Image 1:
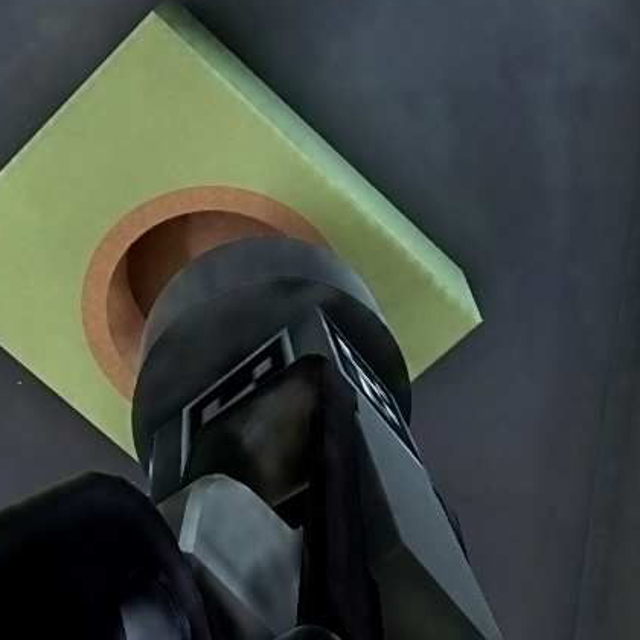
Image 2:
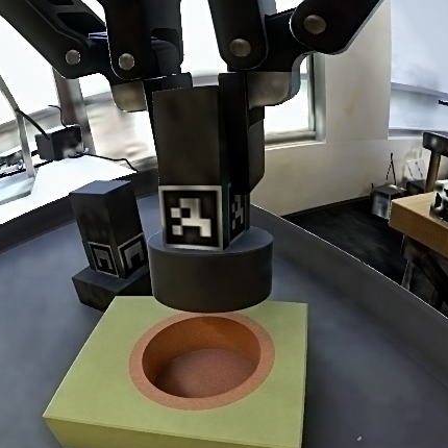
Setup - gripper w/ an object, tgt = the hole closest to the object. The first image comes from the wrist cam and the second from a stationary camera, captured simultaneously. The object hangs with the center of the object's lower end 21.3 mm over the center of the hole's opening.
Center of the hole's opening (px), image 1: [216, 314]
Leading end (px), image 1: [263, 352]
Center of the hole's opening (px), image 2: [200, 352]
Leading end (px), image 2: [212, 287]
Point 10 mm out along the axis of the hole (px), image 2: [197, 331]
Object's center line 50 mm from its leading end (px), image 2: [206, 143]
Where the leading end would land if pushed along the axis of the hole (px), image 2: [217, 333]
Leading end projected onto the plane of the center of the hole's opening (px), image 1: [269, 290]
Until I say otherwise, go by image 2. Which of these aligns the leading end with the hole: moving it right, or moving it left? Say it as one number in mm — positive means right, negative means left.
-7
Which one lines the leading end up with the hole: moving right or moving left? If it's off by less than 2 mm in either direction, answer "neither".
Left
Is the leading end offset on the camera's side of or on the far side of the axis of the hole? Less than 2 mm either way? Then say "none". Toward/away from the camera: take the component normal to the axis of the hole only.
Far side
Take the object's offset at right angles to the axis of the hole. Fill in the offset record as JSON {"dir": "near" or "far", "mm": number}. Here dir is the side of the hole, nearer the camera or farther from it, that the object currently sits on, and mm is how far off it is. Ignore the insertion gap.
{"dir": "far", "mm": 10}
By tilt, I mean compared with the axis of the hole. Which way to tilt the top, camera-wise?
Toward the camera.
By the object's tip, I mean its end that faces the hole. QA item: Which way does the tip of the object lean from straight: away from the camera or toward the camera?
The tip leans 9° toward the camera.
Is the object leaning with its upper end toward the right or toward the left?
Its upper end is leaning toward the right.
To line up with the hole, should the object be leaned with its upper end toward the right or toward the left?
Its upper end should be leaned toward the left.
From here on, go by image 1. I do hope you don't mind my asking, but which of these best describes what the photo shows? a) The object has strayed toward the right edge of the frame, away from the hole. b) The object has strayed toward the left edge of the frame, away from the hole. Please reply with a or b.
a
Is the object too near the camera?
Yes
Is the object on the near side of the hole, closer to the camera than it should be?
Yes
